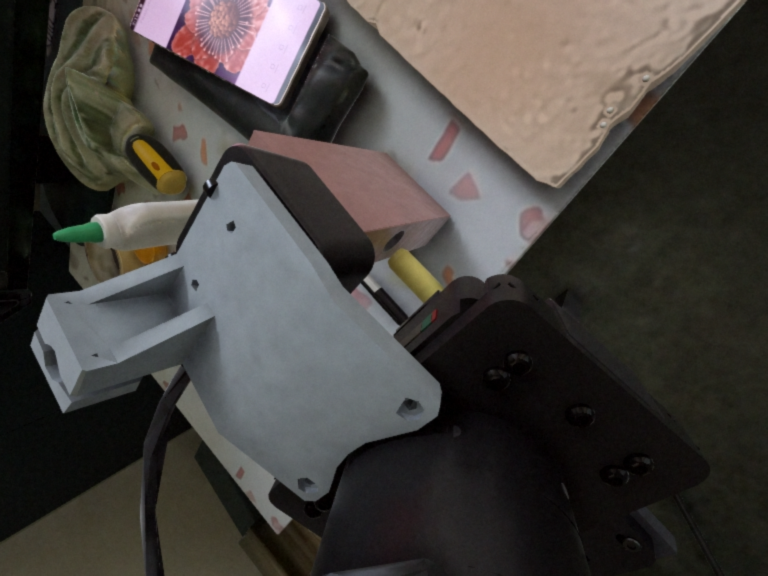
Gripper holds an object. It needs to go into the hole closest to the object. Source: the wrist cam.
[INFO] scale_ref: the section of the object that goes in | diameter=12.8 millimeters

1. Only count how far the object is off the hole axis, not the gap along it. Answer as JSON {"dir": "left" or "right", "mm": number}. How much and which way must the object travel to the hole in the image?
{"dir": "right", "mm": 4.5}
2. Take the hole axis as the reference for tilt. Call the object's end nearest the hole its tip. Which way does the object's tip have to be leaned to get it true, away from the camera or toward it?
Away
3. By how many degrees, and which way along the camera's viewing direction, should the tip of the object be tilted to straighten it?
5° away from the camera
